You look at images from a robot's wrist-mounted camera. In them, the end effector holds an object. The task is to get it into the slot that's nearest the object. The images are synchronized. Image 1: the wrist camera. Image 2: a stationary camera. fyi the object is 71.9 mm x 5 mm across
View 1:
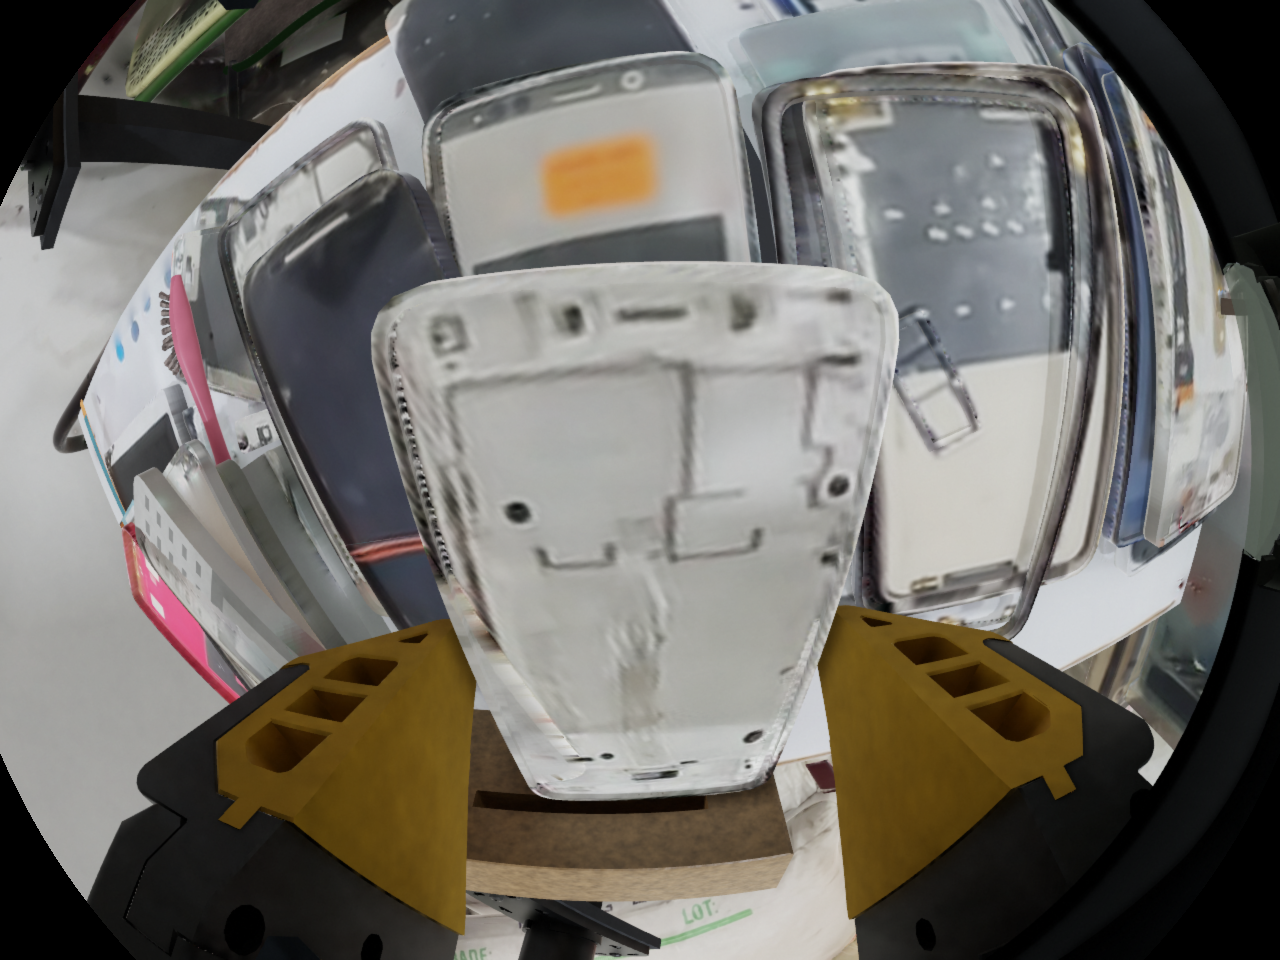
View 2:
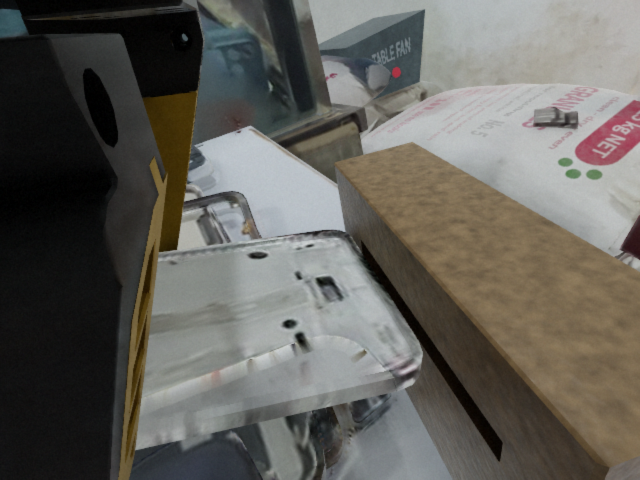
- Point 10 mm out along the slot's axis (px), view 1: (583, 789)
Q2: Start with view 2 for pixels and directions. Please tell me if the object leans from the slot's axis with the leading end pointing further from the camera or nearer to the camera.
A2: Further
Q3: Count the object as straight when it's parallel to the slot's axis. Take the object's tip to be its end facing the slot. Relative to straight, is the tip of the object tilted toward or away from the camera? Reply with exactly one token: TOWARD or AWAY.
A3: AWAY
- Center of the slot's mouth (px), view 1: (587, 805)
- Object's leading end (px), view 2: (378, 285)
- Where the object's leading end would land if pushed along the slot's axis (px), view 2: (381, 284)
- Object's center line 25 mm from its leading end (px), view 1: (650, 758)
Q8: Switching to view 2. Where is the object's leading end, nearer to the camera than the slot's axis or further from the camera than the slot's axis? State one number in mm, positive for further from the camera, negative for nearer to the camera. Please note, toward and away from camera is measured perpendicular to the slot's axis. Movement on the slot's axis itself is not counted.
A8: 16.9
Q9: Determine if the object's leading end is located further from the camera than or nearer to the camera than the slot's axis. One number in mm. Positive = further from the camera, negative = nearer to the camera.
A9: 16.9
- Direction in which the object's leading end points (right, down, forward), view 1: [0.03, 0.86, 0.51]
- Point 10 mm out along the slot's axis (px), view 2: (372, 328)
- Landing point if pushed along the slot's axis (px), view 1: (651, 793)
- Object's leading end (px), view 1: (651, 792)
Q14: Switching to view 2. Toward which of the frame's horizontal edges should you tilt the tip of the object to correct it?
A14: Toward the top edge
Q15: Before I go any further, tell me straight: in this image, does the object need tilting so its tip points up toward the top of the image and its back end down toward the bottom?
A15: Yes
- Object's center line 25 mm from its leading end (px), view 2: (298, 298)
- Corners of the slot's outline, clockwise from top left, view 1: (476, 790), (706, 791), (708, 808), (472, 806)
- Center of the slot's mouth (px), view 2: (409, 316)
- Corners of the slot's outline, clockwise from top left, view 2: (360, 238), (502, 442), (499, 463), (362, 254)
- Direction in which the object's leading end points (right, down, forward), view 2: [0.97, -0.14, 0.18]
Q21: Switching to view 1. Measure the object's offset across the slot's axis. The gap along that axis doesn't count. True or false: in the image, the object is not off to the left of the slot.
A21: True
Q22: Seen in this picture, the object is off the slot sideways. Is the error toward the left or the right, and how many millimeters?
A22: Toward the right, 20.1 mm
